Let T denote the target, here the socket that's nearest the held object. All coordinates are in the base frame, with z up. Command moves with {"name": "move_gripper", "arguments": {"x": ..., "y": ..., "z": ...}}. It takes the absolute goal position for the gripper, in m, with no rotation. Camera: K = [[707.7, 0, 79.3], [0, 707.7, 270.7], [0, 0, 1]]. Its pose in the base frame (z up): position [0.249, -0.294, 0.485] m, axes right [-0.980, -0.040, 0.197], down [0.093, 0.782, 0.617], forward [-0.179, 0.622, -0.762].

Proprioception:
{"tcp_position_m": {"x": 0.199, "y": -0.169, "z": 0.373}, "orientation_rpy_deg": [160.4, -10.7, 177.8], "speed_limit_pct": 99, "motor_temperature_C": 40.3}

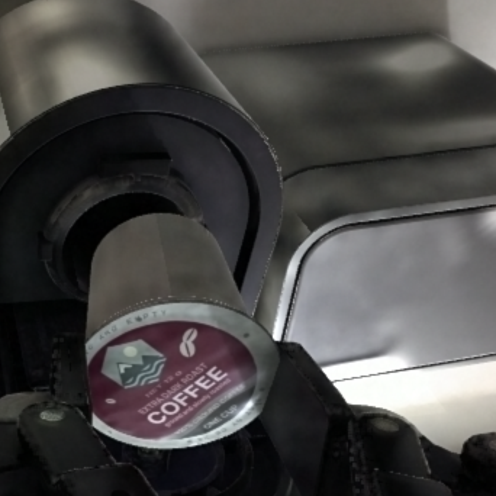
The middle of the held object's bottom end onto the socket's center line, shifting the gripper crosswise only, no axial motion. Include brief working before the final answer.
Now at {"x": 0.199, "y": -0.169, "z": 0.373}
Move by {"x": -0.003, "y": 0.022, "z": 0.000}
x: 0.199 - 0.003 = 0.196
y: -0.169 + 0.022 = -0.147
z: 0.373 + 0.000 = 0.373
Answer: {"name": "move_gripper", "arguments": {"x": 0.196, "y": -0.147, "z": 0.373}}
